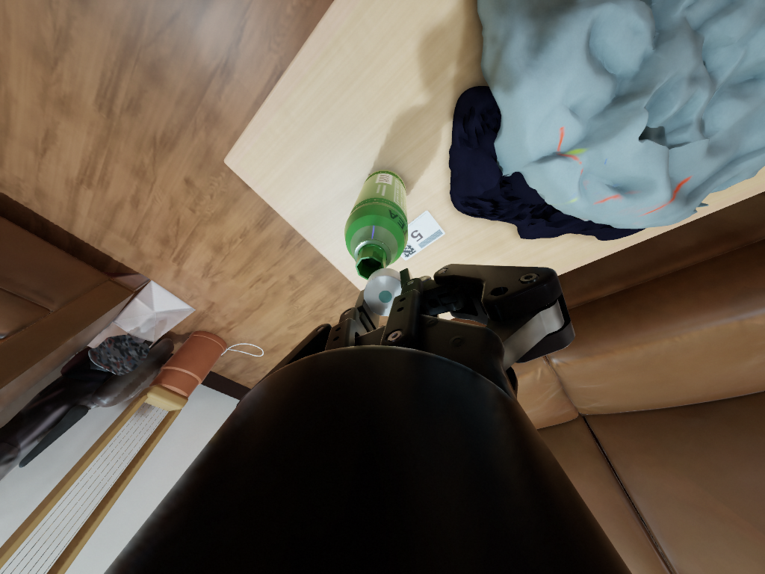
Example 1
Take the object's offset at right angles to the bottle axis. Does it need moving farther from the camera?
No.
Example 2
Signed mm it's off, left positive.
-15 mm
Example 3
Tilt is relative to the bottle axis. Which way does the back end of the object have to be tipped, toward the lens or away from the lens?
Away from the lens
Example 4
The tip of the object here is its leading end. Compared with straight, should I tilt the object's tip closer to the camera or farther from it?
Closer to the camera.
